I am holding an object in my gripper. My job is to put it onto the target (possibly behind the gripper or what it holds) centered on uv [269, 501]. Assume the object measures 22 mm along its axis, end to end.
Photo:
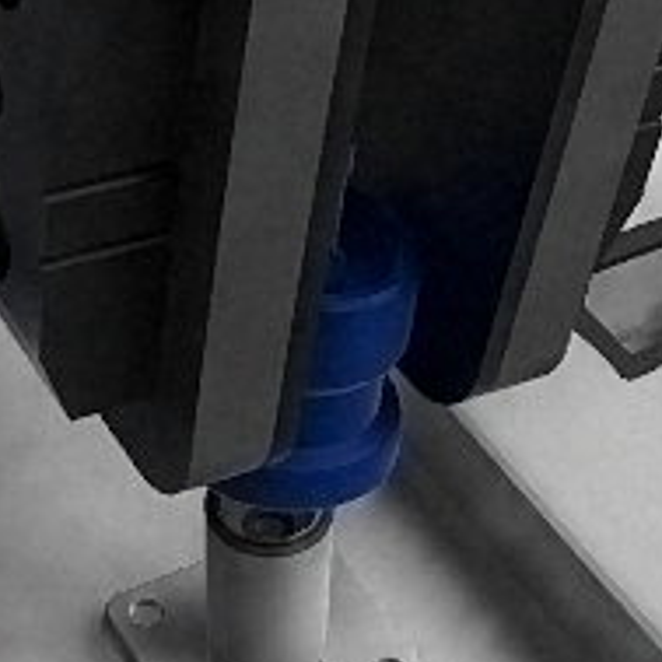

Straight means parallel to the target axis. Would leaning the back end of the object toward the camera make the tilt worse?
No
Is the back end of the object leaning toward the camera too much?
No
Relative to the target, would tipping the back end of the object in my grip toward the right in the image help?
No
